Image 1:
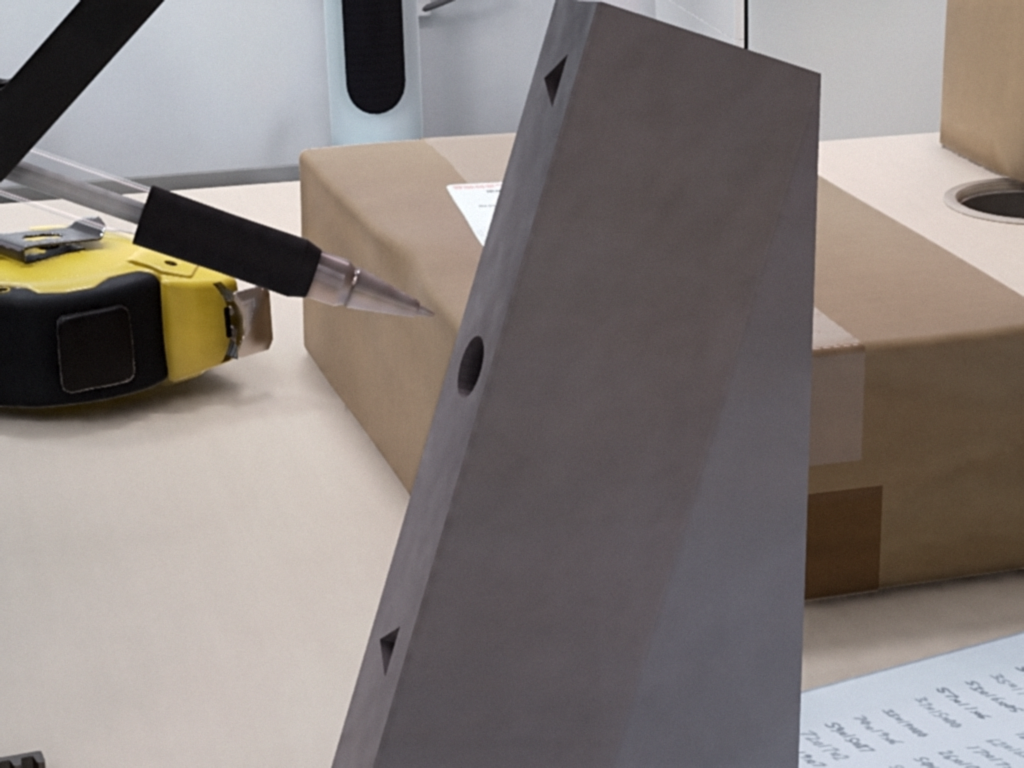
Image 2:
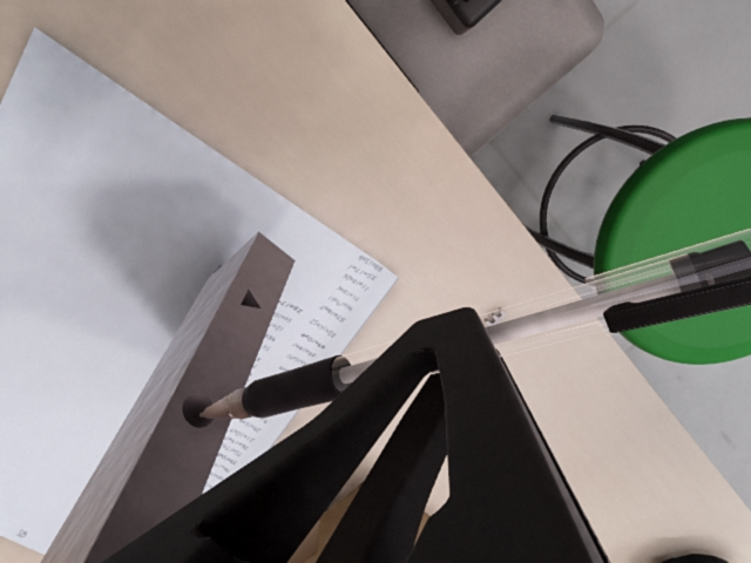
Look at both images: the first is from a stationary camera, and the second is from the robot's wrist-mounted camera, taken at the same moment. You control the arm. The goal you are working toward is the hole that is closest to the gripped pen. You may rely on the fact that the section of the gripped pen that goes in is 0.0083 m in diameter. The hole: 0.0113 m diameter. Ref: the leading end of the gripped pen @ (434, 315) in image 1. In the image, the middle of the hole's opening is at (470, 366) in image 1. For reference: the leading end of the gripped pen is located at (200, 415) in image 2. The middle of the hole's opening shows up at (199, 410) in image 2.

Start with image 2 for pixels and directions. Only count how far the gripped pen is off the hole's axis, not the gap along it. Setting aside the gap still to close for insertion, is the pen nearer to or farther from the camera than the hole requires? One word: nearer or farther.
nearer
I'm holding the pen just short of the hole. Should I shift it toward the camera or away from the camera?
I should shift it away from the camera.
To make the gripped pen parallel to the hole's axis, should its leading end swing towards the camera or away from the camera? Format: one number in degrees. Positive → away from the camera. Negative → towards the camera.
+3
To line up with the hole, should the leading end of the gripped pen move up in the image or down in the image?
Up
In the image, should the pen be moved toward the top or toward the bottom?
Top
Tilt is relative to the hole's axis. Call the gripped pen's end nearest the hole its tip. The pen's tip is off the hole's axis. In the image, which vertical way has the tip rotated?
Up
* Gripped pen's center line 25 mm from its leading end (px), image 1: (297, 267)
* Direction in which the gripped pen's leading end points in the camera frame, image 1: [0.94, 0.32, 0.15]
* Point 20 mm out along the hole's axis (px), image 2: (233, 386)
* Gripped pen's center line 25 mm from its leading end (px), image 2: (261, 398)
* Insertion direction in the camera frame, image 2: [-0.70, 0.49, 0.52]
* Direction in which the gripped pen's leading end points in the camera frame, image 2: [-0.83, 0.31, 0.47]
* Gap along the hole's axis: 10.0 mm
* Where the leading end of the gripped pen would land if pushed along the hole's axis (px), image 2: (183, 426)
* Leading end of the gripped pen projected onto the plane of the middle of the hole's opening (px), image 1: (486, 329)
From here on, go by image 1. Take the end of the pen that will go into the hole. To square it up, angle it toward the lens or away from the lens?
Away from the lens
